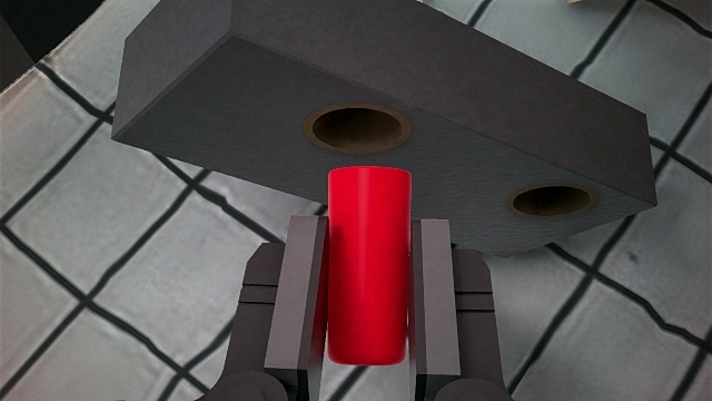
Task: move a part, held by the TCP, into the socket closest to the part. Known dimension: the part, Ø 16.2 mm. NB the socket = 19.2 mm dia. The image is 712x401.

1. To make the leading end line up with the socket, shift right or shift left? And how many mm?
Left, 2.8 mm

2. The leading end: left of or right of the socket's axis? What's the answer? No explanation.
Right

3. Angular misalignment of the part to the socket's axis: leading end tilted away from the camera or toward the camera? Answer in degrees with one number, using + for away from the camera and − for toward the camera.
-15

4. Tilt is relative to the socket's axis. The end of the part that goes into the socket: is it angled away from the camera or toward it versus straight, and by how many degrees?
Toward the camera, 15°

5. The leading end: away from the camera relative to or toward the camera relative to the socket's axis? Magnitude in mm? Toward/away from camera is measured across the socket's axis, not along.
Toward, 10.1 mm

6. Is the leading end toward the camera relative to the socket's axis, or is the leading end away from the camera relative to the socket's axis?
Toward

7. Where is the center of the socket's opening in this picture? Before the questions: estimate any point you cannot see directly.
(357, 129)

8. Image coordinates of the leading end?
(370, 173)

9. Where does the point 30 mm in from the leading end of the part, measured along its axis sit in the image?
(367, 328)

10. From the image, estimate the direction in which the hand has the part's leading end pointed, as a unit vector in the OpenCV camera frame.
[0.02, -0.99, 0.14]

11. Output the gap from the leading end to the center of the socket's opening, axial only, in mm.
14.8 mm

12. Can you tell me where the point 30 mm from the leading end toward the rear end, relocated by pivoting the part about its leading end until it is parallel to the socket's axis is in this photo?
(367, 323)

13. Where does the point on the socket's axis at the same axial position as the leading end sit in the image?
(355, 193)

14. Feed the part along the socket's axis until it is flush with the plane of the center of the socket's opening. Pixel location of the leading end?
(371, 106)

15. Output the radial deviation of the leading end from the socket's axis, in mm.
10.5 mm
